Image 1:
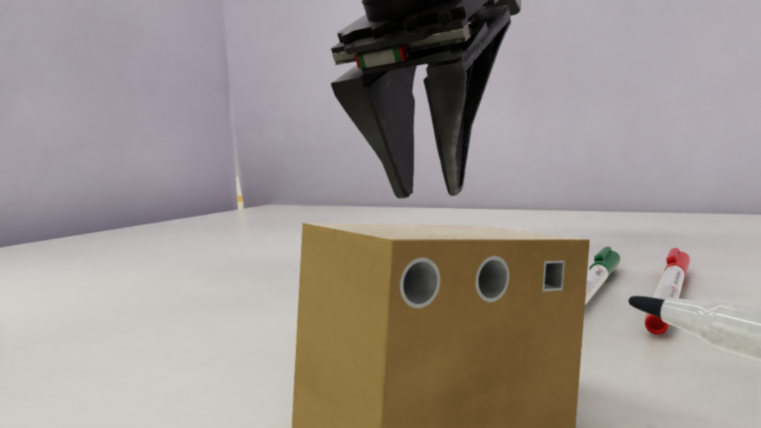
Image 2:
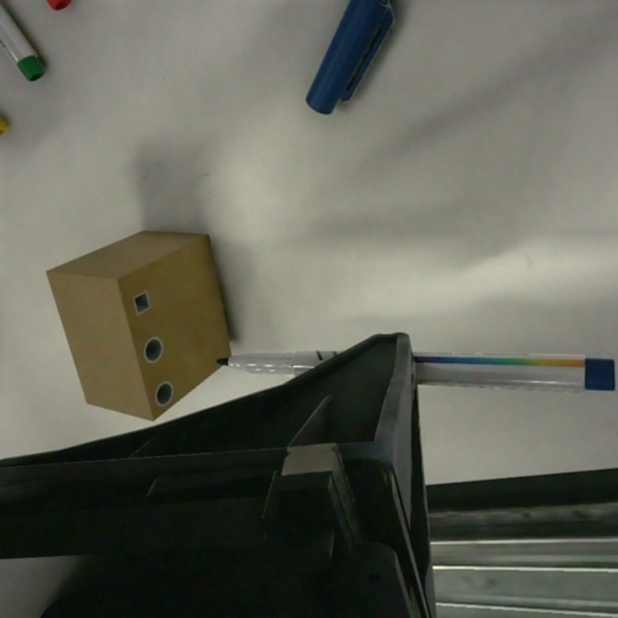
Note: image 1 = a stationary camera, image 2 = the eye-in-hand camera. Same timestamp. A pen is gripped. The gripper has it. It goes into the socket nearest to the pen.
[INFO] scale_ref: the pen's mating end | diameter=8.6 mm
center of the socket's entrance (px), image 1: x=492, y=279
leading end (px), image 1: x=629, y=299
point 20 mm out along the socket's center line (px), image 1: x=560, y=294
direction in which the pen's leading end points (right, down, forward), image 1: [-0.64, -0.14, 0.76]
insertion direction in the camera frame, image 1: [-0.56, -0.07, 0.83]
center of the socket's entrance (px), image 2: x=153, y=350
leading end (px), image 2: x=216, y=361
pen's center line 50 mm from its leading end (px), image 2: x=333, y=365
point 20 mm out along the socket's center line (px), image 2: x=190, y=357
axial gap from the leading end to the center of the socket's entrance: 34.8 mm
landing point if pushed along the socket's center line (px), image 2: x=150, y=348
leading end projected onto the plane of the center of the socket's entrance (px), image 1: x=497, y=271
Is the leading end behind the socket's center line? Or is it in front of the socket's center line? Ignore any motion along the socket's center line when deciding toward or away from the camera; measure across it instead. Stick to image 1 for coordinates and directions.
behind
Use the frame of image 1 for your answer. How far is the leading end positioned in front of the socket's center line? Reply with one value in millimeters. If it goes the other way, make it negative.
-1.1
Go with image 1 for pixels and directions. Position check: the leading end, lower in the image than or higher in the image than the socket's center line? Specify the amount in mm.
higher, 1.9 mm
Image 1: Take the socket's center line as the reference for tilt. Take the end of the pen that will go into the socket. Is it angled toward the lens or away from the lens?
Toward the lens
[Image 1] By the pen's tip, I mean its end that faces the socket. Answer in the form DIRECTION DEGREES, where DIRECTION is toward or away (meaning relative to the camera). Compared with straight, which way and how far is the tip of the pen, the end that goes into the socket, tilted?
toward 6.6
